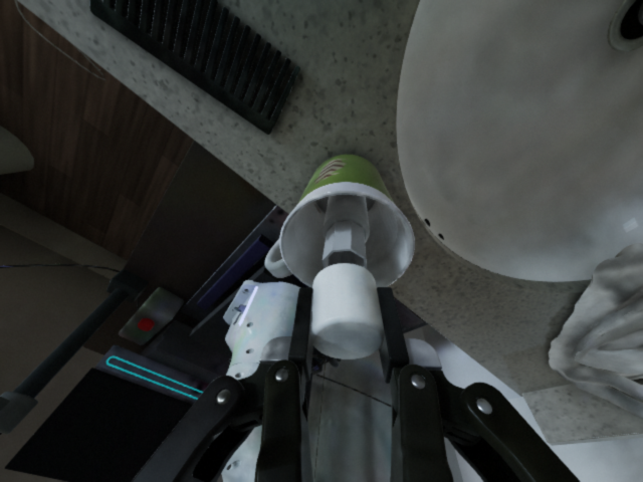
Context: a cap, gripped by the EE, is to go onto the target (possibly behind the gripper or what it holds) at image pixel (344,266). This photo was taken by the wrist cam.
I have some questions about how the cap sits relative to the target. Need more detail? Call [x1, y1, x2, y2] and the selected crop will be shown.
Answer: [260, 200, 440, 380]
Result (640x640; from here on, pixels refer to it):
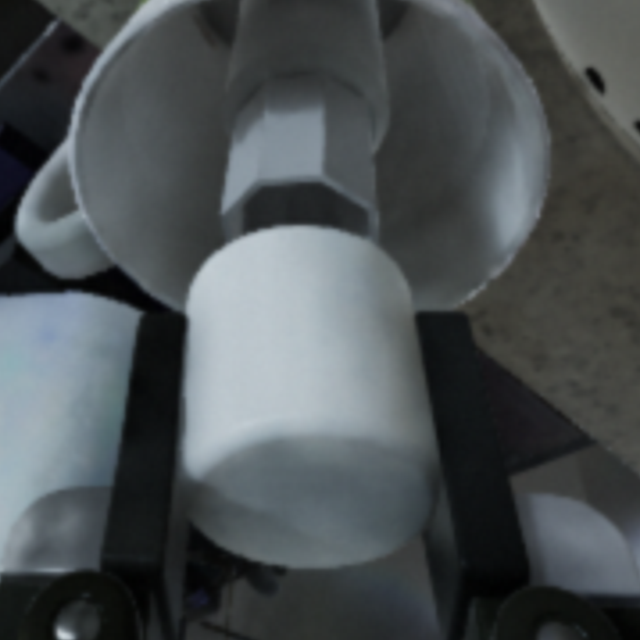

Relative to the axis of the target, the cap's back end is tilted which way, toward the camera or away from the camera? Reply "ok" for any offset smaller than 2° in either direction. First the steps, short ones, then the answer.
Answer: If it were straight, the cap would be seen about 47° from end-on
It's seen about 47° from end-on
Its back end leans 47 - 47 = 0°
Answer: ok

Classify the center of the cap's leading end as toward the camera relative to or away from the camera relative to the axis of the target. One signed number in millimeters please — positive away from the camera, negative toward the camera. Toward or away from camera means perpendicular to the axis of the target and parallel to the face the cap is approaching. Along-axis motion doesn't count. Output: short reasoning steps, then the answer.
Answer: Leading end at [297, 300], target at [300, 236]
Gap along the axis ≈ 17.8 mm
Pushed straight on, it lands at [300, 224]
Its miss has a component of 12.2 px toward the camera
Scale that way ≈ 4.22 px/mm
Offset = 12.2 / 4.22 = 2.9 mm
Answer: -2.9

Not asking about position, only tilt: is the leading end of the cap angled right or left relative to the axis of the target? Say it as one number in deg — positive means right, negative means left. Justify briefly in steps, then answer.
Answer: Leading end at [297, 300]
30 mm back along its center line: [307, 476]
If it were straight, that would be at [290, 476]
The difference has a component of 17.2 px right
At about 7.91 px/mm, that's 17.2 / 7.91 = 2.2 mm
Its back end leans asin(2.2 / 30) = 4° that way, so its leading end points left
Answer: -4
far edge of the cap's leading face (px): [294, 370]
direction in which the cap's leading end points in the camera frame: [0.04, -0.59, 0.80]
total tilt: 4°
